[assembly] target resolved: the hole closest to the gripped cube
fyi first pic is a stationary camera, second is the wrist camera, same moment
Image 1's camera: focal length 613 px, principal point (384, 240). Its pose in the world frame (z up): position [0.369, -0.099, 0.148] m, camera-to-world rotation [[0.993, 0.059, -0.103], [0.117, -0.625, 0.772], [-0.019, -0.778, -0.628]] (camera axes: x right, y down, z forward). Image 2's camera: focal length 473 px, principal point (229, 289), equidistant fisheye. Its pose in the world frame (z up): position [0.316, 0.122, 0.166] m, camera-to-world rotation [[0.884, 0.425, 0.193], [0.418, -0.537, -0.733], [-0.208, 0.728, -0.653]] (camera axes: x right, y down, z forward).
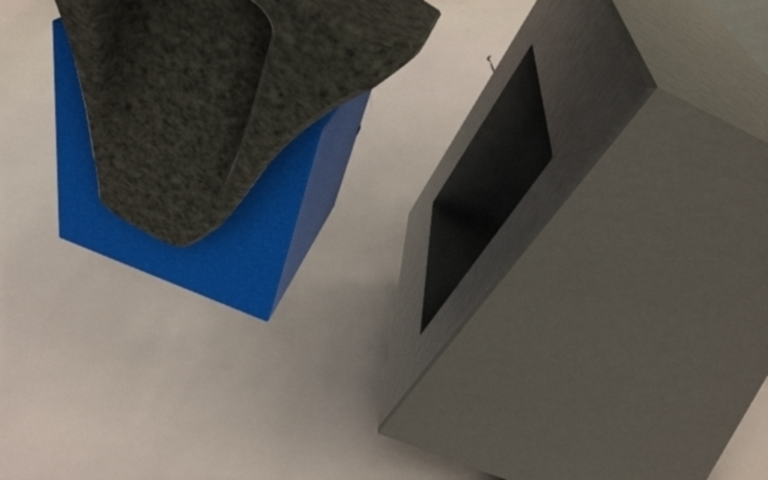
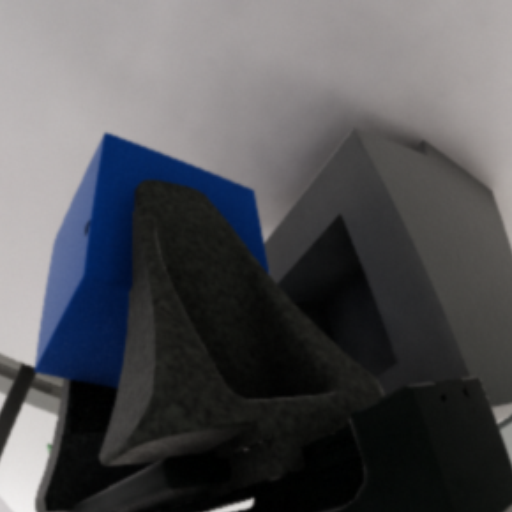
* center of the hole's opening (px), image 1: (477, 185)
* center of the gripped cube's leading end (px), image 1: (332, 178)
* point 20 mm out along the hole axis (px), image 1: (397, 149)
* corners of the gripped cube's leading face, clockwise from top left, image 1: (390, 41), (336, 207), (270, 324), (325, 130)
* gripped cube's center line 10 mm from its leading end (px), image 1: (290, 161)
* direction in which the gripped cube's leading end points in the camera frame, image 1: [0.93, 0.38, 0.00]
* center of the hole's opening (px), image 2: (319, 324)
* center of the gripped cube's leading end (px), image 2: (221, 297)
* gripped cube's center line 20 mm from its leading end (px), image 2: (162, 281)
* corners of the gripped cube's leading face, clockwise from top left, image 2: (256, 190), (281, 327), (188, 401), (182, 277)
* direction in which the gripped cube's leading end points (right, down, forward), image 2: [0.84, 0.25, 0.48]
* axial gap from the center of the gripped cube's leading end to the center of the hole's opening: 31 mm
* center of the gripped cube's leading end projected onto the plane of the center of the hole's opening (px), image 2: (302, 304)
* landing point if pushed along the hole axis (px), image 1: (454, 231)
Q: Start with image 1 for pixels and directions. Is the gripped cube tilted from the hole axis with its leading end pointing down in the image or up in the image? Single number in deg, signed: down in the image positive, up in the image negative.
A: -2
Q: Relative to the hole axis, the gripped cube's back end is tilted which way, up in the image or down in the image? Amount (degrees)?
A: 2 degrees down
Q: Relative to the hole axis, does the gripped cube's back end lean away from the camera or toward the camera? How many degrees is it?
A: 10 degrees away
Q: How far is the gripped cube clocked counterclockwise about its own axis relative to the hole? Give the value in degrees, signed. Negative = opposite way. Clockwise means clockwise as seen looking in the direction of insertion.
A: 1
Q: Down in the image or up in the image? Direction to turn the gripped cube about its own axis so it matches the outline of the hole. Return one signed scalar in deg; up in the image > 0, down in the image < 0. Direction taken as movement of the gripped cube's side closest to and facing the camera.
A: -1
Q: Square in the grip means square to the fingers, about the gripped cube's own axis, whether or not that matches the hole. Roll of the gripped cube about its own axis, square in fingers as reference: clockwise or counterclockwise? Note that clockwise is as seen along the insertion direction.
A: counterclockwise
